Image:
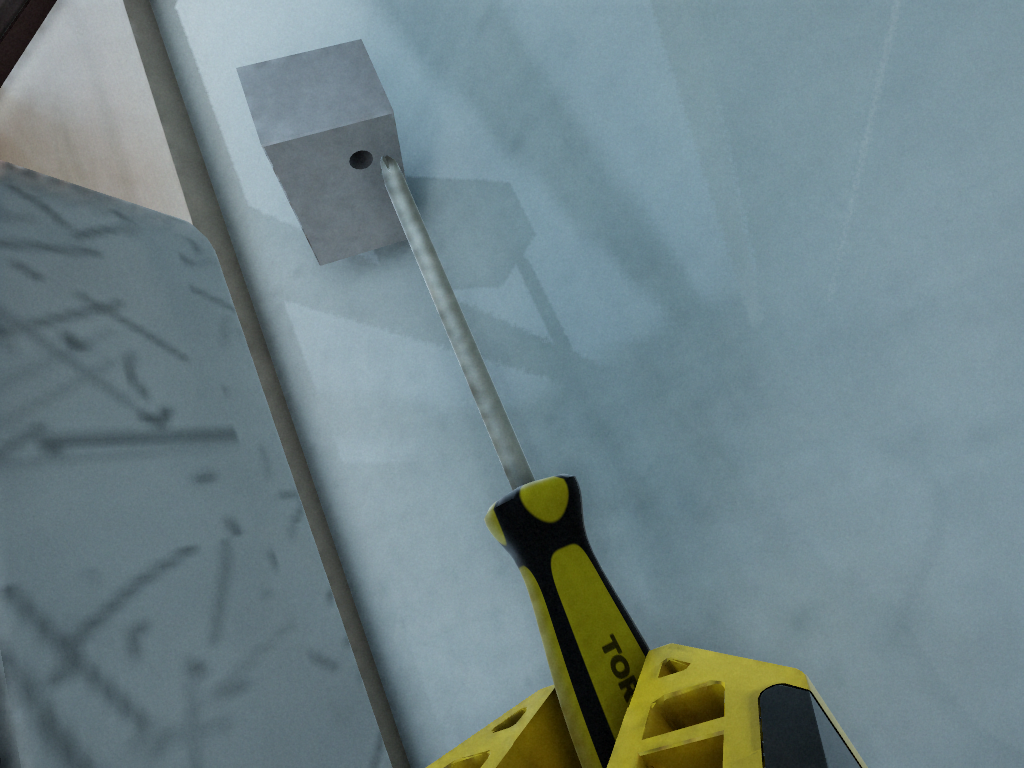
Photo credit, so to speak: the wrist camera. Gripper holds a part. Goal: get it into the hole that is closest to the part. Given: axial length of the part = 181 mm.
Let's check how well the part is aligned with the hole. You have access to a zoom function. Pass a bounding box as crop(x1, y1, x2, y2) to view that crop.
crop(290, 60, 490, 260)
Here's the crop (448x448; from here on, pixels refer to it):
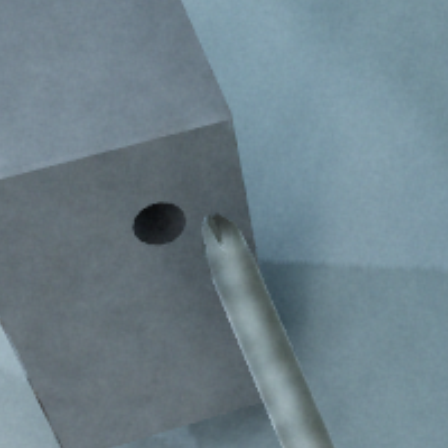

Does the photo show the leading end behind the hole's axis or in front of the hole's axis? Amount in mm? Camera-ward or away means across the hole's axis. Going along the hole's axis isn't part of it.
In front, 3.7 mm

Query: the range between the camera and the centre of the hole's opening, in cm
16.1 cm

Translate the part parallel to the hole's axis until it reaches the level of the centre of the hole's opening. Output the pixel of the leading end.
(196, 183)

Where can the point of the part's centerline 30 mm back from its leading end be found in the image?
(299, 427)

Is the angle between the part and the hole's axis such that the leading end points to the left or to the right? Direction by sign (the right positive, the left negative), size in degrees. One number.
0

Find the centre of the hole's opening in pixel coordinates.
(159, 224)

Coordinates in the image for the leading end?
(211, 218)

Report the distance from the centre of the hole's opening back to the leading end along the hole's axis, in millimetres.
5.4 mm

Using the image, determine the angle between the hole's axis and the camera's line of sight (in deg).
45°

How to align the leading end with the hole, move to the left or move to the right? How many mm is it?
Left, 5.8 mm

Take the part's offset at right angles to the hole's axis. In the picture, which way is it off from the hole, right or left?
right
